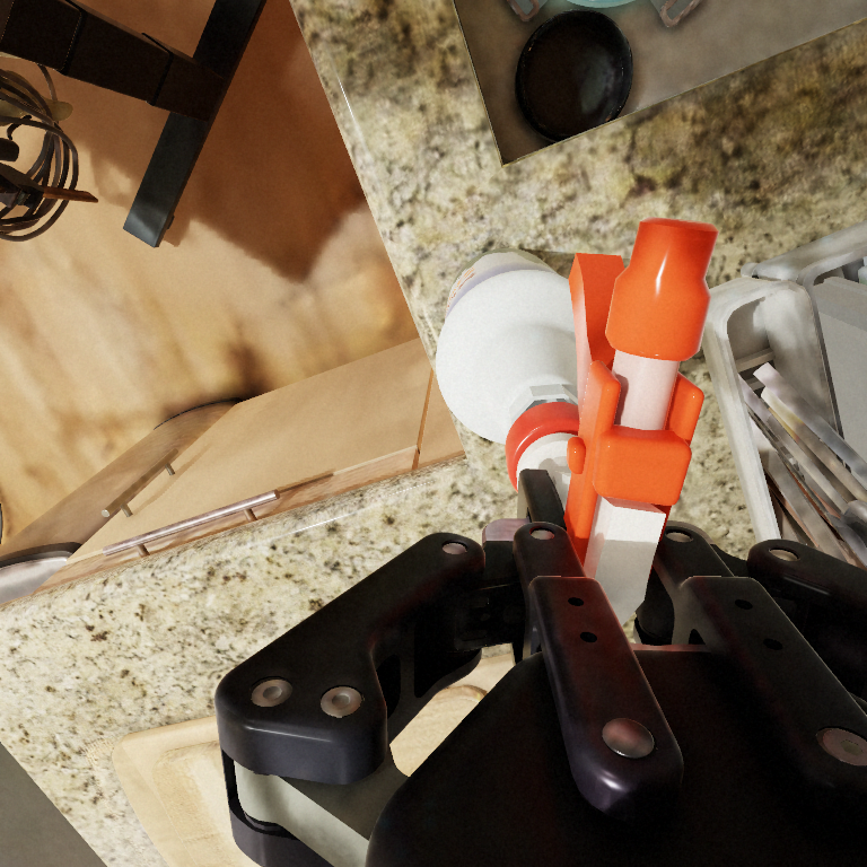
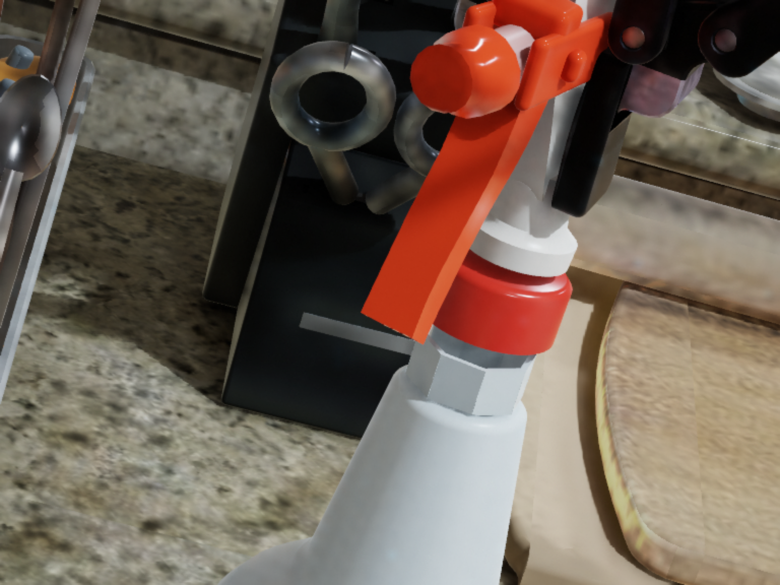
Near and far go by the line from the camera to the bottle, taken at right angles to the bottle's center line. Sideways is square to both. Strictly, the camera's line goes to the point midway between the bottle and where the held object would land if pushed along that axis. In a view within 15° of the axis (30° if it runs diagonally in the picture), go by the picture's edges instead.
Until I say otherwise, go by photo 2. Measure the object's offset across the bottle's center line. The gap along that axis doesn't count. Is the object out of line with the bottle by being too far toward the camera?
No

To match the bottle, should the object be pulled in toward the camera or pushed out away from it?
Pulled in

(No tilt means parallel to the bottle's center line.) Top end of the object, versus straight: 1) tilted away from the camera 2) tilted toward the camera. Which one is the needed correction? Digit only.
2

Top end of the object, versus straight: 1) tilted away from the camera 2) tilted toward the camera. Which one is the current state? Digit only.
1

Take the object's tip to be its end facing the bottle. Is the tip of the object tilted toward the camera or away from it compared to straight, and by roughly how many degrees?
Toward the camera, 2°
